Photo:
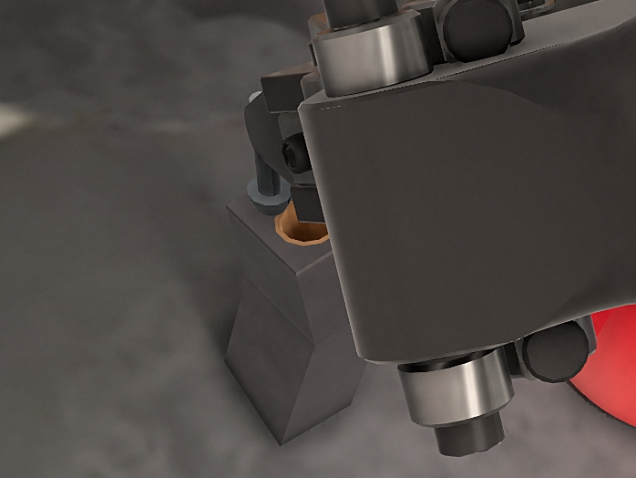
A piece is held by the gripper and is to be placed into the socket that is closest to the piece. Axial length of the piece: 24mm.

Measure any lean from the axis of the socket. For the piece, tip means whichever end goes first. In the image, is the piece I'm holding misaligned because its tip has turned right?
No
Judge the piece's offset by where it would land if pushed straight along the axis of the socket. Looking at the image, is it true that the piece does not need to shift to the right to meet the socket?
No
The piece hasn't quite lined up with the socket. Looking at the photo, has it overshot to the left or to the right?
It has overshot to the left.
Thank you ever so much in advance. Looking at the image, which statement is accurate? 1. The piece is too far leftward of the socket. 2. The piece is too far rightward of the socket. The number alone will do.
1
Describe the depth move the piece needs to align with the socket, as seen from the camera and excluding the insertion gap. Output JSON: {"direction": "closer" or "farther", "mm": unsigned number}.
{"direction": "farther", "mm": 0.9}
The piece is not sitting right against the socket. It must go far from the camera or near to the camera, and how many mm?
Far from the camera, by 0.9 mm.
